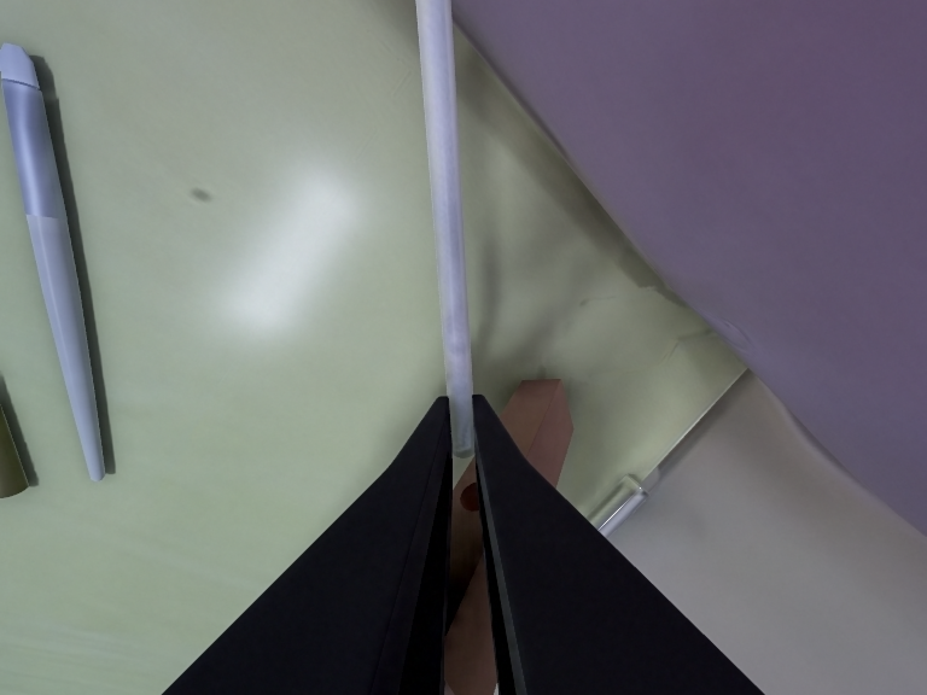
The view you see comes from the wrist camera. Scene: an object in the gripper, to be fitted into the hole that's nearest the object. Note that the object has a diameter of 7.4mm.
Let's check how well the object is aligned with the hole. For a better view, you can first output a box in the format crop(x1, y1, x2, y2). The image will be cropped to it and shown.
crop(380, 380, 560, 560)
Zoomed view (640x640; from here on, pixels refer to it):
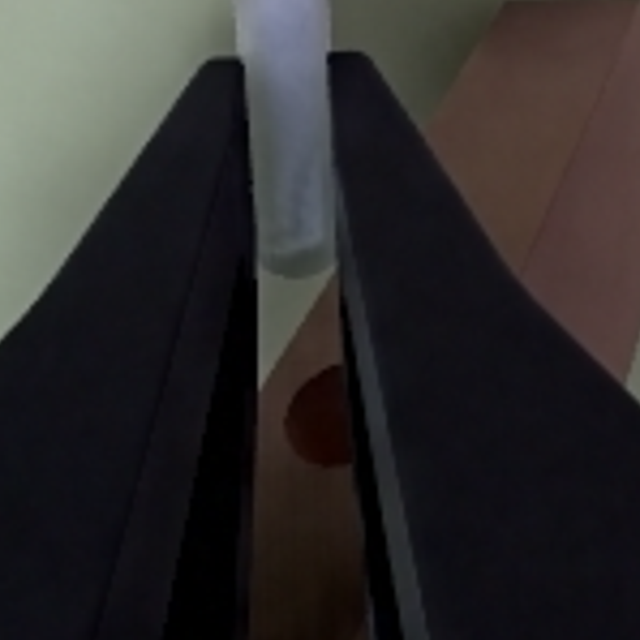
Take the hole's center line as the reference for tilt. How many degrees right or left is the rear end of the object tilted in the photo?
16° right.
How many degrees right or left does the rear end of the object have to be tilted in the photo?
16° left.
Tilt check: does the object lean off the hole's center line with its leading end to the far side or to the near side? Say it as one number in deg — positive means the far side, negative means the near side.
-1
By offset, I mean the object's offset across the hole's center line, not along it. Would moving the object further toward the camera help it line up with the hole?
Yes
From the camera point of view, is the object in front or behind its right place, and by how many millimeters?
Behind, 3.5 mm
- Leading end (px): (298, 262)
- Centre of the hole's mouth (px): (345, 410)
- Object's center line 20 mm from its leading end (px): (283, 43)
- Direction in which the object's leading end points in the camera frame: [0.06, 0.97, 0.25]
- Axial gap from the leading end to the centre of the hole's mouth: 13.0 mm
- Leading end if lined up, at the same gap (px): (296, 292)
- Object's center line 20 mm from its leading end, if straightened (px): (218, 64)
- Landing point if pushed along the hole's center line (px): (345, 377)
